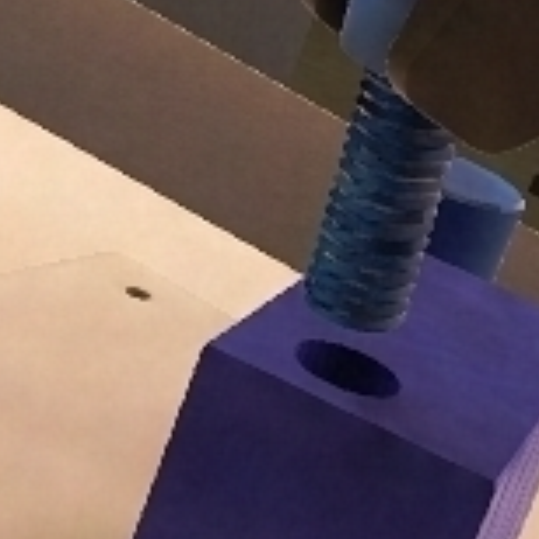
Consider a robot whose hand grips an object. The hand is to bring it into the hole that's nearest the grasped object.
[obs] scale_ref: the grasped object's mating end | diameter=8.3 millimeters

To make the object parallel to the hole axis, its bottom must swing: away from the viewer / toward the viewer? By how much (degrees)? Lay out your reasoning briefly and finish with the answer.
If it were straight, the object would be seen about 70° from end-on
It's seen about 66° from end-on
Its back end leans 70 - 66 = 4° toward the viewer, so its bottom points away from the viewer
Final answer: 4° toward

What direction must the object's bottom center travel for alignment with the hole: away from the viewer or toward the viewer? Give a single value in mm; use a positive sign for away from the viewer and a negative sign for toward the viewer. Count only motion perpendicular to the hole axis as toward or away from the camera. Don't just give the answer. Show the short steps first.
Bottom at (352, 307), hole at (346, 368)
Gap along the axis ≈ 6.1 mm
Pushed straight in, it lands at (326, 376)
Its miss has a component of 15.2 px toward the viewer
Scale that way ≈ 4.71 px/mm
Offset = 15.2 / 4.71 = 3.2 mm
Final answer: 3.2

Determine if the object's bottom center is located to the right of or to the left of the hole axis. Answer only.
left

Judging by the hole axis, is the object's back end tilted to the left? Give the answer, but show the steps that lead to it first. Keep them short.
Bottom at (352, 307)
10 mm back along its center line: (386, 189)
If it were straight, that would be at (397, 190)
The difference has a component of 11.2 px to the left
At about 13.26 px/mm, that's 11.2 / 13.26 = 0.8 mm
Its back end leans asin(0.8 / 10) = 5° that way, so its bottom points to the right
Final answer: yes
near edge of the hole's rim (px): (339, 388)
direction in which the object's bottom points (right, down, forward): [-0.25, 0.92, 0.31]
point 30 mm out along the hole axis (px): (481, 20)
